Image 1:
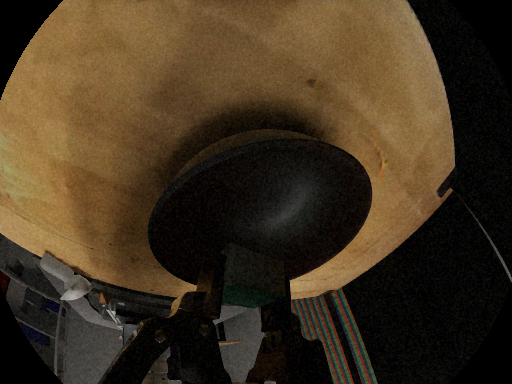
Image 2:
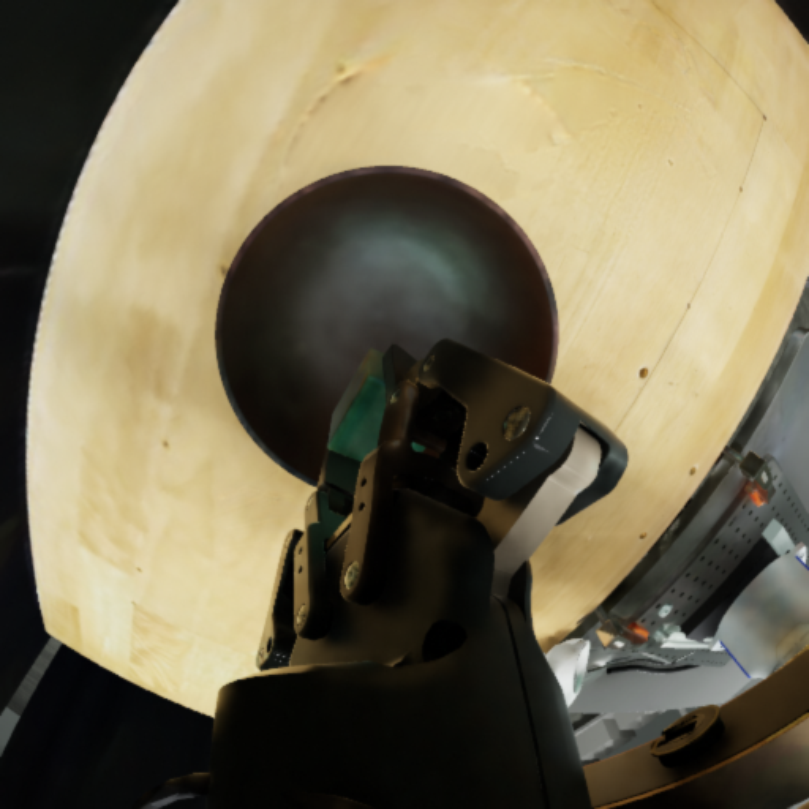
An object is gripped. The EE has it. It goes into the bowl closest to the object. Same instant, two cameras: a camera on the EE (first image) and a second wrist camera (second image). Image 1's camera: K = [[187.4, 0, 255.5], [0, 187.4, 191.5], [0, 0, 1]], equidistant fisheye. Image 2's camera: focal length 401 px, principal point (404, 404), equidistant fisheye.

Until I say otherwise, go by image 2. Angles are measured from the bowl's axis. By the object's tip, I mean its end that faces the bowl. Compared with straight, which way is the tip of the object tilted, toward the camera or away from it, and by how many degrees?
Toward the camera, 14°
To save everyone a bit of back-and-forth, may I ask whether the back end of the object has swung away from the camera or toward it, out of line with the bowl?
Away
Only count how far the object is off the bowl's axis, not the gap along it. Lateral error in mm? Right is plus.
-3 mm
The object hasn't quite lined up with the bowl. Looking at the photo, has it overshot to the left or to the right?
It has overshot to the left.
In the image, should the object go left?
No
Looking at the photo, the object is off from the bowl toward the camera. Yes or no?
No
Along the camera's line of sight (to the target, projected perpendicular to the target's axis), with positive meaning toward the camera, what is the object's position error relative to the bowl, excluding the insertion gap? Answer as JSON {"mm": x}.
{"mm": -20}
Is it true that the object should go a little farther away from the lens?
No
